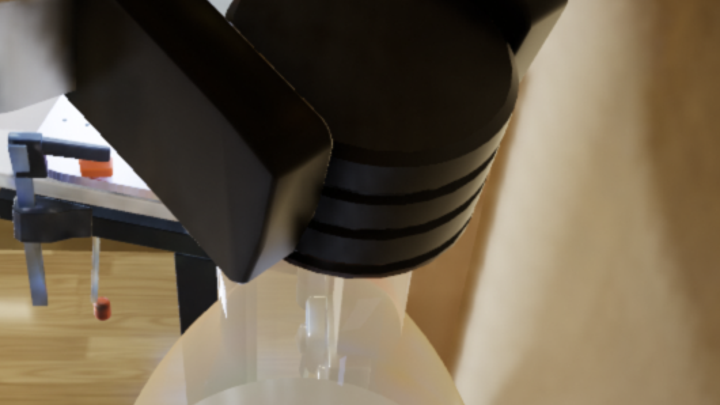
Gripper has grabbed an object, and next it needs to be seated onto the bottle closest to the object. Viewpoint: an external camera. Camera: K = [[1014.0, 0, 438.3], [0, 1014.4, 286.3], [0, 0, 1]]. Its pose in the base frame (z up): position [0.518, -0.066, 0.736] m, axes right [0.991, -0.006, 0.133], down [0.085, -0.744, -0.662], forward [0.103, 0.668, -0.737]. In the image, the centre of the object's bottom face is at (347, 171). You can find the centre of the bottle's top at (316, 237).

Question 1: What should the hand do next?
Swing the object's top 5 degrees left and 6 degrees to the far side, pivoting on its leading end. Move the object 3.0 mm left and 4.1 mm to the far side. Then slide it straight on.
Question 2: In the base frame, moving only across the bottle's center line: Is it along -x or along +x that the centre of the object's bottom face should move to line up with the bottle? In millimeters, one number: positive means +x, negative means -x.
-3.0
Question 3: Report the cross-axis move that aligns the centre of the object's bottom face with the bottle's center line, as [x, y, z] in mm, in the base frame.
[-3.0, 4.0, 0.0]
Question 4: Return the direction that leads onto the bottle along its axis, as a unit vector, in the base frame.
[0.00, 0.00, -1.00]
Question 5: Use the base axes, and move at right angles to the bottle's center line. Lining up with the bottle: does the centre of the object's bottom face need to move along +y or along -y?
+y
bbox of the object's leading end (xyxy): [212, 78, 474, 279]
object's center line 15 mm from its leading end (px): (369, 74)
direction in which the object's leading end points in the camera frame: [-0.22, 0.57, 0.79]
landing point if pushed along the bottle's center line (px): (339, 263)
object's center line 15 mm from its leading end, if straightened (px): (357, 62)
